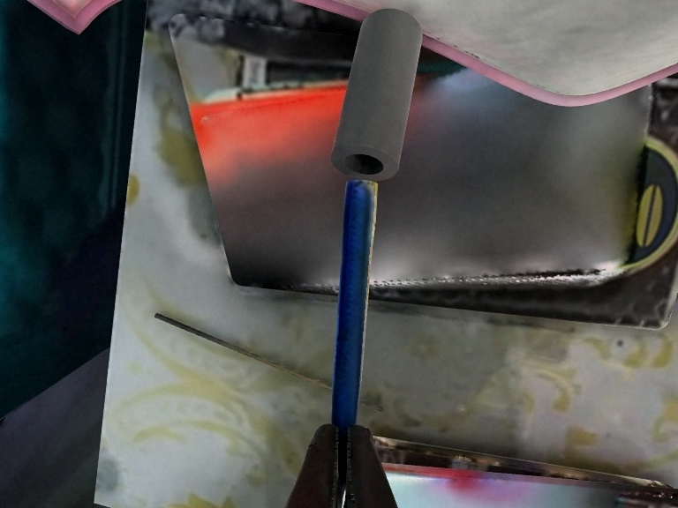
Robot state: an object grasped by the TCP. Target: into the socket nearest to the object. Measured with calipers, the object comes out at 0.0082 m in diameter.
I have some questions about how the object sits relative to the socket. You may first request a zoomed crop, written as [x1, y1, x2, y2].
[260, 140, 440, 320]
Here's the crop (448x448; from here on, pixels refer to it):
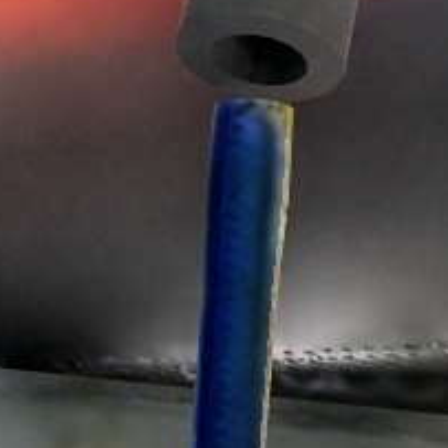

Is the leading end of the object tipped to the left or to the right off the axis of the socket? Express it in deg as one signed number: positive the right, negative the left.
-7

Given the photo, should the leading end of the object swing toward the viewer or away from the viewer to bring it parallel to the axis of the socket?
away

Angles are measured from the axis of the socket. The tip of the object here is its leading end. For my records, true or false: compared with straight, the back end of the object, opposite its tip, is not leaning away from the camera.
False

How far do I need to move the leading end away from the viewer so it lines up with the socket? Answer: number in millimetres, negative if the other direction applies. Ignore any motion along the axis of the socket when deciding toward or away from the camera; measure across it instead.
-2.0

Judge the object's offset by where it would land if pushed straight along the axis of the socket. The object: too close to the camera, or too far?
Too far

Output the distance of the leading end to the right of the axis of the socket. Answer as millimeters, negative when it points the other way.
+0.5

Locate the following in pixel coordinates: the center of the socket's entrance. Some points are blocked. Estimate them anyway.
(258, 61)

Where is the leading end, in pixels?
(253, 107)

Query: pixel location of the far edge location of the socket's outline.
(254, 83)

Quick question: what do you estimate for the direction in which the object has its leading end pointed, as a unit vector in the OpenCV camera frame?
[0.08, -1.00, 0.04]

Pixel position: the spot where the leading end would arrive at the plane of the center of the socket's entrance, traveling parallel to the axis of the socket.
(261, 71)

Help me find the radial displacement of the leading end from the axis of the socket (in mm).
2.0 mm
